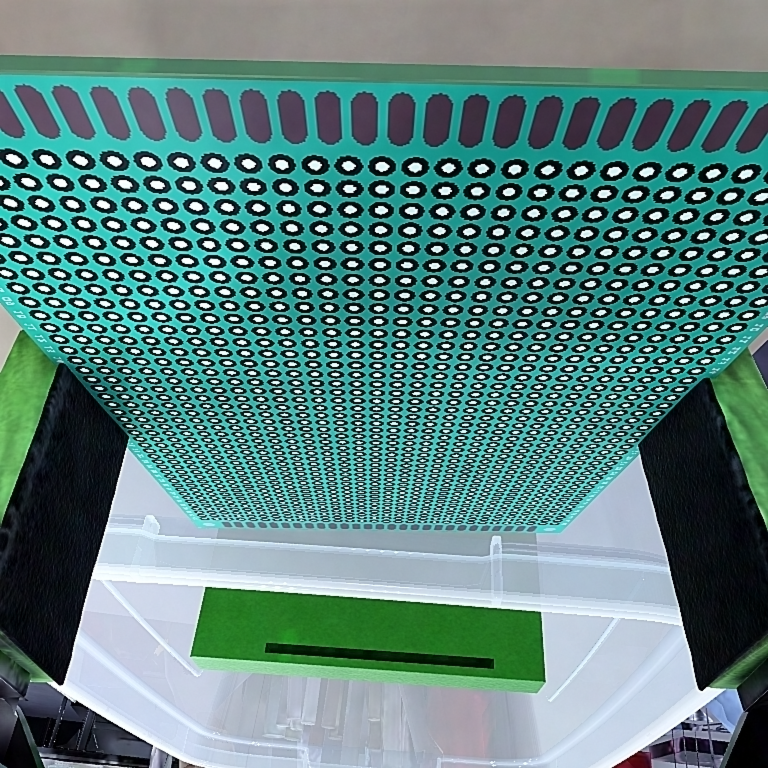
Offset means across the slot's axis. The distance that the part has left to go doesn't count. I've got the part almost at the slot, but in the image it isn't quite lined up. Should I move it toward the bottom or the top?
top

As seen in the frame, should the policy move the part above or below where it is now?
Above

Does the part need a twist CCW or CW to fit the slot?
It needs a 3° twist CW.

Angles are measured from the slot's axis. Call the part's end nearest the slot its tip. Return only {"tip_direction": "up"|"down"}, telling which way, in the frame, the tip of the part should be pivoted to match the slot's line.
{"tip_direction": "down"}

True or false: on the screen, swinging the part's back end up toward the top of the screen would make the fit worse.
False
